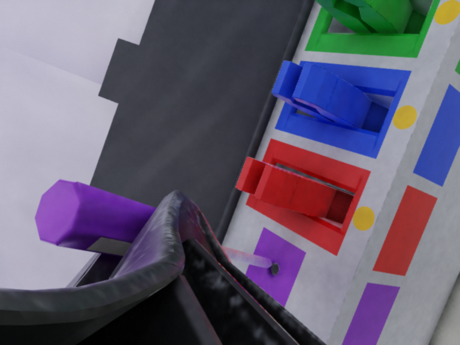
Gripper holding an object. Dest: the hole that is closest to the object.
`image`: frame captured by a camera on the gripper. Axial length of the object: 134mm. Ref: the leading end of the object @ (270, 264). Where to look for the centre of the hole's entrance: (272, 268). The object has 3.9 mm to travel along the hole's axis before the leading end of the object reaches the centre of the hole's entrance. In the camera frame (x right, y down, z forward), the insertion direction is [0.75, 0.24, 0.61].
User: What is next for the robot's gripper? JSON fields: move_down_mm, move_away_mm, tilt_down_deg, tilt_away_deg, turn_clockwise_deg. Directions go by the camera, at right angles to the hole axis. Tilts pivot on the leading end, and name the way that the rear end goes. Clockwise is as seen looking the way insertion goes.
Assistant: {"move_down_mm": 2.2, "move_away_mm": 1.9, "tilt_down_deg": 2, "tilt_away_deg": 19, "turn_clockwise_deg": 0}
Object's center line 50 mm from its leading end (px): (221, 251)
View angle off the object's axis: 25.0 degrees
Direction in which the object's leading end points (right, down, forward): [0.49, 0.28, 0.82]
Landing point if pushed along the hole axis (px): (275, 264)
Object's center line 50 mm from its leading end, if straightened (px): (192, 252)
